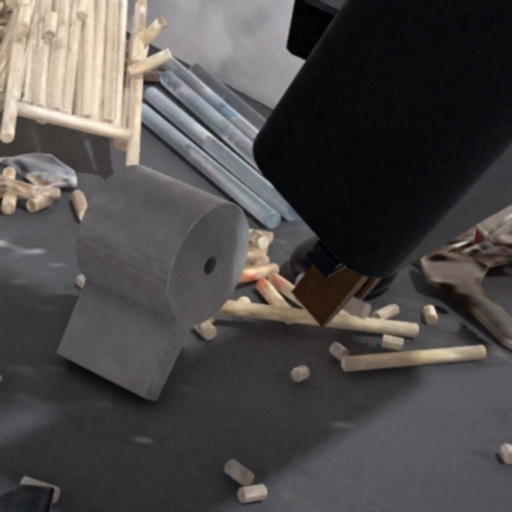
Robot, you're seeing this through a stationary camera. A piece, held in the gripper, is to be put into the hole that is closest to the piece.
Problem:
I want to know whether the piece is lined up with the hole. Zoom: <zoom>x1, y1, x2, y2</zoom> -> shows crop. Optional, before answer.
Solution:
<zoom>180, 90, 460, 370</zoom>
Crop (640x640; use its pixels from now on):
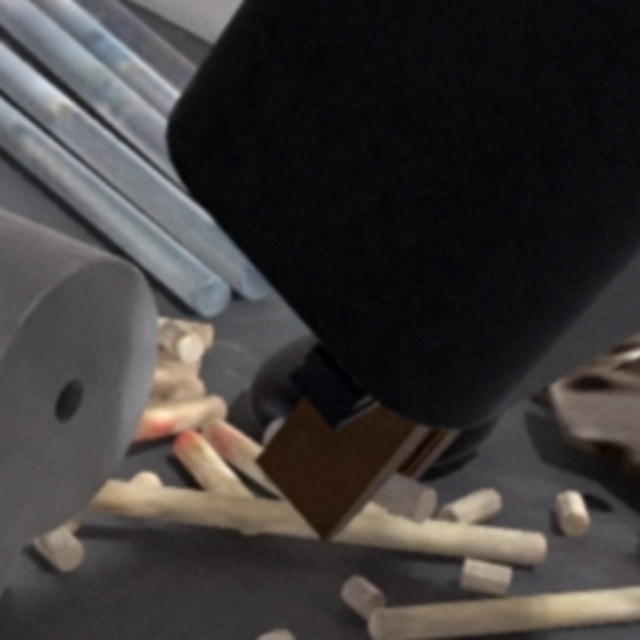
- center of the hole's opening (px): [69, 401]
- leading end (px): [273, 434]
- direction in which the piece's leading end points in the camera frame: [-0.78, -0.37, 0.50]
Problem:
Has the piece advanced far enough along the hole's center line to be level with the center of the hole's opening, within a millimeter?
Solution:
no
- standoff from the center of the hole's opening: 29.1 mm
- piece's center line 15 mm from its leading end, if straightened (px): [372, 477]
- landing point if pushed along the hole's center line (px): [89, 355]
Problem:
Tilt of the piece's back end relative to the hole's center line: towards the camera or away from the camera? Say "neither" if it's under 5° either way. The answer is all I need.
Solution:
neither
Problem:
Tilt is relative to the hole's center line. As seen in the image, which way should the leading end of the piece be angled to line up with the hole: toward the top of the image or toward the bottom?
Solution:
bottom
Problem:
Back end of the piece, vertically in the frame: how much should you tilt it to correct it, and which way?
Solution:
2°, up
